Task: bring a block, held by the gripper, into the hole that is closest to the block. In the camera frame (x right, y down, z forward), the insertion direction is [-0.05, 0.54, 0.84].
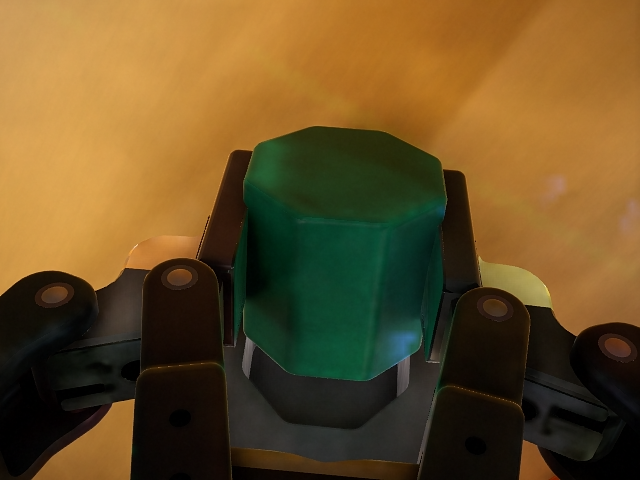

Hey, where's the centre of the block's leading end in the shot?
(333, 319)
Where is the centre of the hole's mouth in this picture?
(327, 346)
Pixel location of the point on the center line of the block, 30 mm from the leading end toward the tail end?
(343, 202)
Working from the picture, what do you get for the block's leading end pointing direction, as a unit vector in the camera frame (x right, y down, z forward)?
[-0.06, 0.83, 0.56]
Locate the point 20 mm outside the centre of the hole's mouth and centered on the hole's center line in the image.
(333, 306)
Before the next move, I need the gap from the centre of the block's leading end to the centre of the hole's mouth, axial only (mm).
14.0 mm
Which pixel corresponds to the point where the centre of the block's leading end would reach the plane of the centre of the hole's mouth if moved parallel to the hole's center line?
(329, 346)
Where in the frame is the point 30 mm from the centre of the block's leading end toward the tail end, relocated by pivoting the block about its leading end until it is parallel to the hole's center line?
(343, 246)
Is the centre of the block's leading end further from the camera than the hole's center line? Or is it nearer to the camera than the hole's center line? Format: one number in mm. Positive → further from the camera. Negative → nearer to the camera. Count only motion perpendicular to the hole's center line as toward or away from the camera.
0.1
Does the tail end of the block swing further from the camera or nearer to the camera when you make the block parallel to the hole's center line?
nearer
